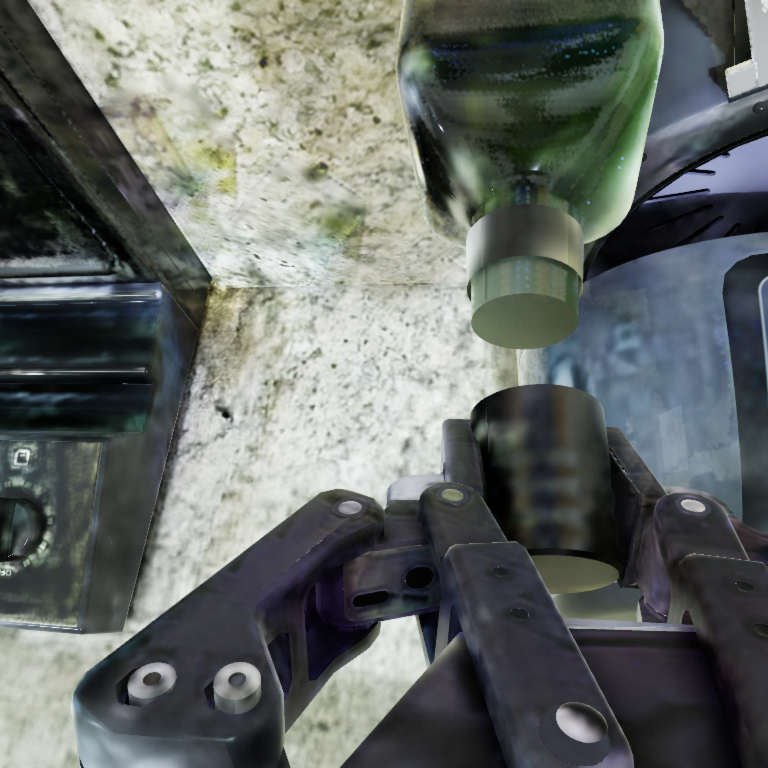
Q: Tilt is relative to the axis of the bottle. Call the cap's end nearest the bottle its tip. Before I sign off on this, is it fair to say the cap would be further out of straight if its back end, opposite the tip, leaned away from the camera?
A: No

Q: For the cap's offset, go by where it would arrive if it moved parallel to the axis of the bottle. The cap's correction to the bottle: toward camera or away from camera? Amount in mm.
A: Away from camera, 4.2 mm.

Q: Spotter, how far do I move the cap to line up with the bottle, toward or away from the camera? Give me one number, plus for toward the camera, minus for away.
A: -4.2 mm

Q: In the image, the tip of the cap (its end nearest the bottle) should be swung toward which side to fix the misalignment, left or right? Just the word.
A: right

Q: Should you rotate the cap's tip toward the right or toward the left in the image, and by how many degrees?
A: Toward the right, 2.9°

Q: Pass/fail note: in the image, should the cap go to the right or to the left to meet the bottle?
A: To the left

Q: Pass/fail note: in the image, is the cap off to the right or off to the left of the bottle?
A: Off to the right

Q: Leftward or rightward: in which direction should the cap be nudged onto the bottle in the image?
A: Leftward
